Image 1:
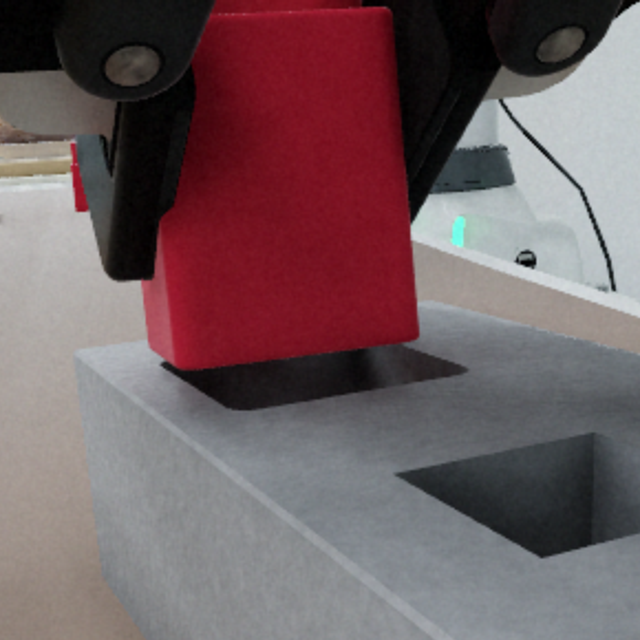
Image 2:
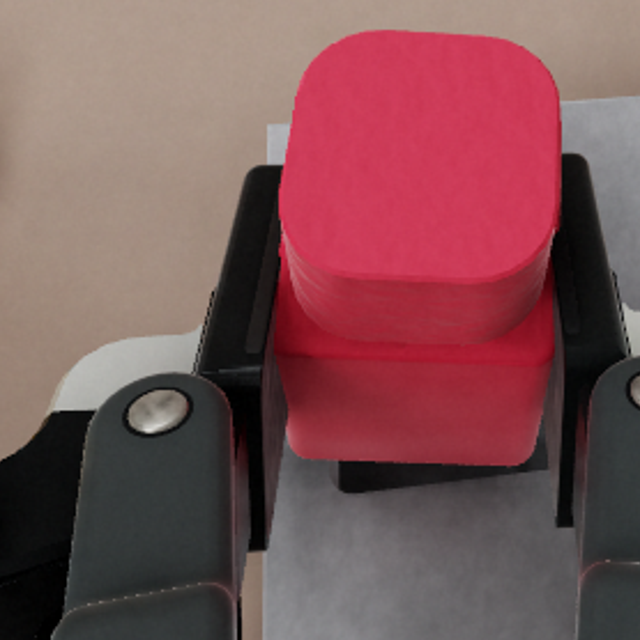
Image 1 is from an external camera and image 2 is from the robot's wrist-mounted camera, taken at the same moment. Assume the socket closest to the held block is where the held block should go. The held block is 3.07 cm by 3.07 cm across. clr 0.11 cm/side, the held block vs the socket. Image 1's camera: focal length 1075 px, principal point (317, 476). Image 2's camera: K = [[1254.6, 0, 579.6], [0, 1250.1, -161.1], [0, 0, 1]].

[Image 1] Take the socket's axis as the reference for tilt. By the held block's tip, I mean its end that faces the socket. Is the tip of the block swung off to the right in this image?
Yes.
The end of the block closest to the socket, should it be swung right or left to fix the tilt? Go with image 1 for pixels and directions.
It should be swung left.
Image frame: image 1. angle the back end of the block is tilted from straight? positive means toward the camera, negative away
-5.4°
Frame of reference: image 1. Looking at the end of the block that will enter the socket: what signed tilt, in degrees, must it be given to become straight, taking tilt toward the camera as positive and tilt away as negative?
-5.4°
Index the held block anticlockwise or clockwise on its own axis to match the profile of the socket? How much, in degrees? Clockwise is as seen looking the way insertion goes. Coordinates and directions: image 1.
Anticlockwise, 8.4°
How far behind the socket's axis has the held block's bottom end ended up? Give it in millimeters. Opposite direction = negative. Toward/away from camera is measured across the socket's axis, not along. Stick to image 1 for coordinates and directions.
-1.0
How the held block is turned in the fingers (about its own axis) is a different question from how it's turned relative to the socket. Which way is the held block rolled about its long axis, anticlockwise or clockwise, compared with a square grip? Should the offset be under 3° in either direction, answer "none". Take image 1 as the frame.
Clockwise
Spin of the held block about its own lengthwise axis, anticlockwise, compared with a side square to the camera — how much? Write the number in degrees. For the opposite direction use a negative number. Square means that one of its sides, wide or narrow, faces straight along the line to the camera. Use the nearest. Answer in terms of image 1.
13.1
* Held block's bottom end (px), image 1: (276, 345)
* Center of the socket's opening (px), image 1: (307, 366)
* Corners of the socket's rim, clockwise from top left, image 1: (153, 361), (361, 331), (479, 371), (235, 413)
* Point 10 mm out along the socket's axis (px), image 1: (302, 291)
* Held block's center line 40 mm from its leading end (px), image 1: (243, 22)
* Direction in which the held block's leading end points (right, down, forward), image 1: [0.09, 0.97, 0.23]
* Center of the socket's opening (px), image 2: (452, 344)
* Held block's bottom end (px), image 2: (421, 337)
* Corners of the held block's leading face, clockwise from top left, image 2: (320, 220), (541, 230), (534, 468), (284, 459)
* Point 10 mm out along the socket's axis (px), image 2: (454, 326)
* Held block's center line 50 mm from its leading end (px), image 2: (424, 170)
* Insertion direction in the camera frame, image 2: [-0.11, 0.56, 0.82]
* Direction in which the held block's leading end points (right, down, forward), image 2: [-0.10, 0.64, 0.76]
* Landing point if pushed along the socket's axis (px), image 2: (421, 343)
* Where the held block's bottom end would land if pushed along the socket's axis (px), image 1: (278, 370)
